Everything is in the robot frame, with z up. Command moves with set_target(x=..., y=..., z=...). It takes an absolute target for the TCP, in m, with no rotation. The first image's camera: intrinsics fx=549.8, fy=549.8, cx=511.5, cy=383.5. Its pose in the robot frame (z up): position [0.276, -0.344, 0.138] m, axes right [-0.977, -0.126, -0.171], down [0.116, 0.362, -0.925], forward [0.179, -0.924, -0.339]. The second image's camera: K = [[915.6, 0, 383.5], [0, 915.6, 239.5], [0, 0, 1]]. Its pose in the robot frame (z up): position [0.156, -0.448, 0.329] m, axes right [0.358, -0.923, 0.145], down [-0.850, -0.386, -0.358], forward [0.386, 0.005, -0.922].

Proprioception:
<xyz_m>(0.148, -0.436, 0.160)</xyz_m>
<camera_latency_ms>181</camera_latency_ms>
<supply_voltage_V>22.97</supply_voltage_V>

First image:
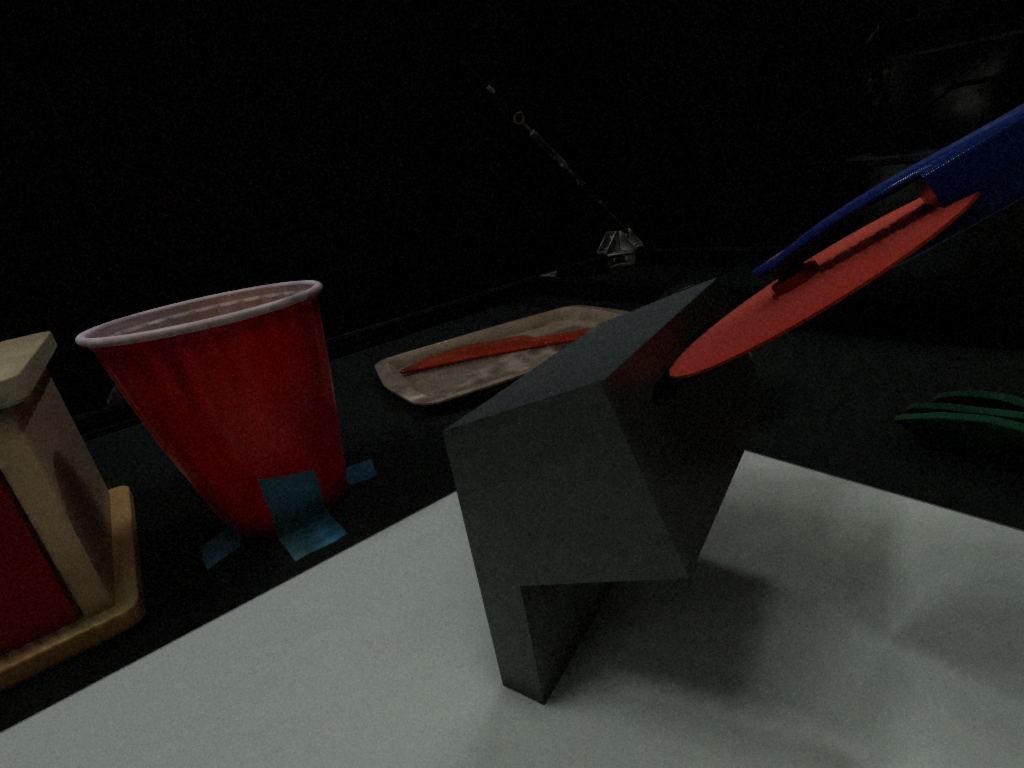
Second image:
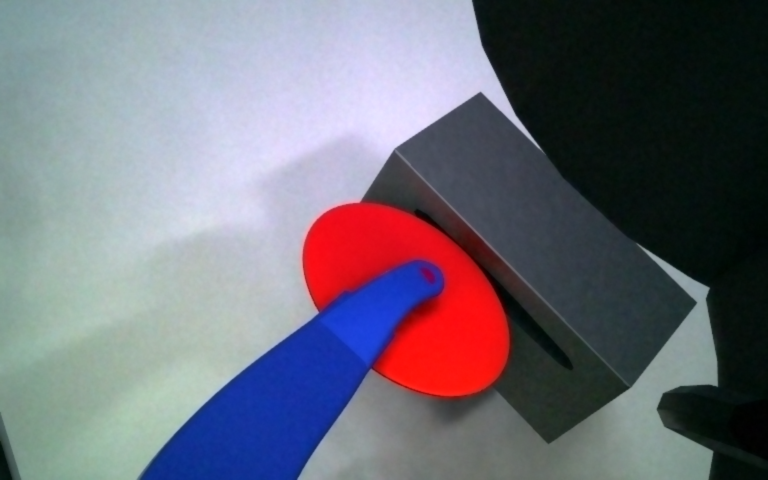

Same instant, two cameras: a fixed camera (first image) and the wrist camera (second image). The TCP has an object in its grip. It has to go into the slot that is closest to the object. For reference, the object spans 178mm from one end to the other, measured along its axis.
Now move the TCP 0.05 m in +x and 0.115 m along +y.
set_target(x=0.198, y=-0.321, z=0.160)
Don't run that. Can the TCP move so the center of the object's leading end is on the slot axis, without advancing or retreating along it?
set_target(x=0.140, y=-0.453, z=0.157)
